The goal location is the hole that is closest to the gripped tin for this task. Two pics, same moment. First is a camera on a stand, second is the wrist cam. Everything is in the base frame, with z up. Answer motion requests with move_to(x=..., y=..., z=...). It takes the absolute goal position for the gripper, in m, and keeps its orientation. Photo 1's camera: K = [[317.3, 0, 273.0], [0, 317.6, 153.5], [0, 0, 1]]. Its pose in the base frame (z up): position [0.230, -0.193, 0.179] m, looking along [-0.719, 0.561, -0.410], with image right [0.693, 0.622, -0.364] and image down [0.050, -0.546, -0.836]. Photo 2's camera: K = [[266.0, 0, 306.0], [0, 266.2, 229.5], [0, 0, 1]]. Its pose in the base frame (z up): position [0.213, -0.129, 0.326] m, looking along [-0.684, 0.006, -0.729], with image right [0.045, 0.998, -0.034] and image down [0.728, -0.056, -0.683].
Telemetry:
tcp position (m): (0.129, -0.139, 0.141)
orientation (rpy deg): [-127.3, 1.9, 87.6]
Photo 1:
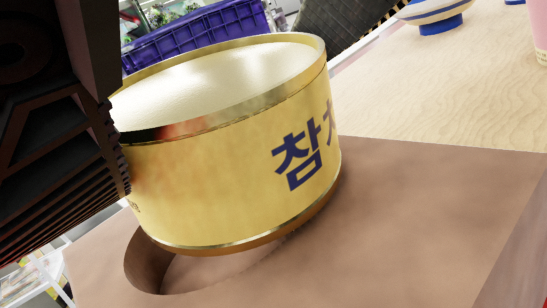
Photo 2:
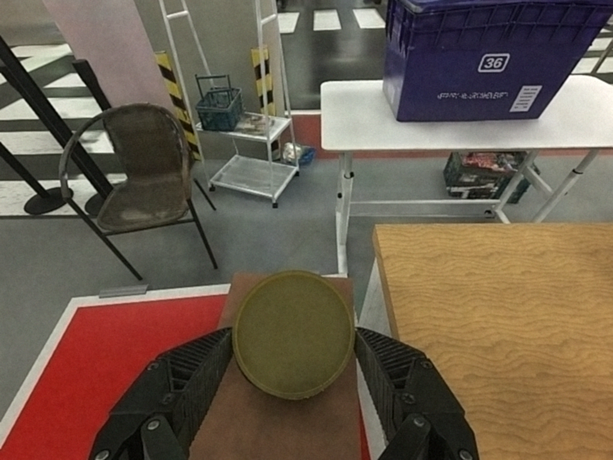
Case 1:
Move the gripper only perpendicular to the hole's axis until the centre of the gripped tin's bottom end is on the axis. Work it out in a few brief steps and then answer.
Now at (0.129, -0.139, 0.141)
Move by (-0.005, -0.010, 0.000)
x: 0.129 - 0.005 = 0.124
y: -0.139 - 0.010 = -0.149
z: 0.141 + 0.000 = 0.141
Answer: move_to(x=0.124, y=-0.149, z=0.141)
